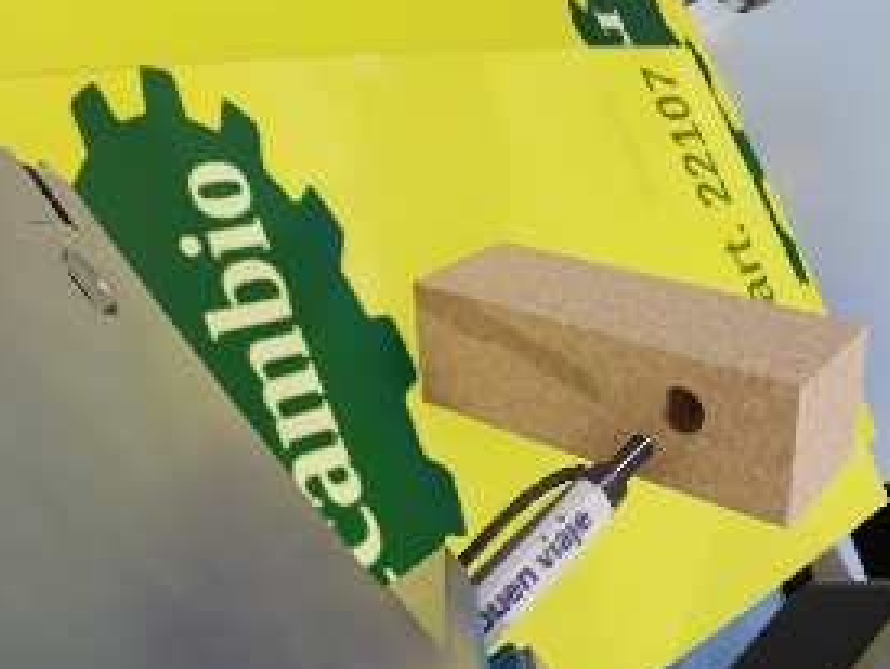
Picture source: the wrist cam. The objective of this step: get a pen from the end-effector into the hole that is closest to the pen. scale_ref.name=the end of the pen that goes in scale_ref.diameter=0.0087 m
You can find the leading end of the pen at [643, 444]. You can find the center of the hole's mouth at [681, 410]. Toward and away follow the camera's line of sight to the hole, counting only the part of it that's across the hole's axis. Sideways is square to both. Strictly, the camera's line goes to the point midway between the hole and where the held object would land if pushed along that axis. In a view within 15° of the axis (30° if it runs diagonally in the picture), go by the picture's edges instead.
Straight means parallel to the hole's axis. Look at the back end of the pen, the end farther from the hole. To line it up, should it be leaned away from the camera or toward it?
Toward it
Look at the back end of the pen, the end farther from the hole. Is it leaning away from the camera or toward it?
Away
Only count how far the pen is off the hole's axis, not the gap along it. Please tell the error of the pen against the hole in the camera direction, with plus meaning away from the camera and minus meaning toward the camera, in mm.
+7 mm
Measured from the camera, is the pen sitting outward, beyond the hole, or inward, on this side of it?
Outward
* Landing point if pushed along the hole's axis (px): [659, 432]
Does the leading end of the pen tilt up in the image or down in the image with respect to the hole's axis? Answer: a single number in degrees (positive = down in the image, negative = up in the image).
-7
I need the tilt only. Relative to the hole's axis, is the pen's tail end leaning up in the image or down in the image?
Down
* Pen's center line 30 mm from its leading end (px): [535, 555]
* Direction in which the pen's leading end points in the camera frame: [0.68, -0.55, 0.49]
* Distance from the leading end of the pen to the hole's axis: 8 mm
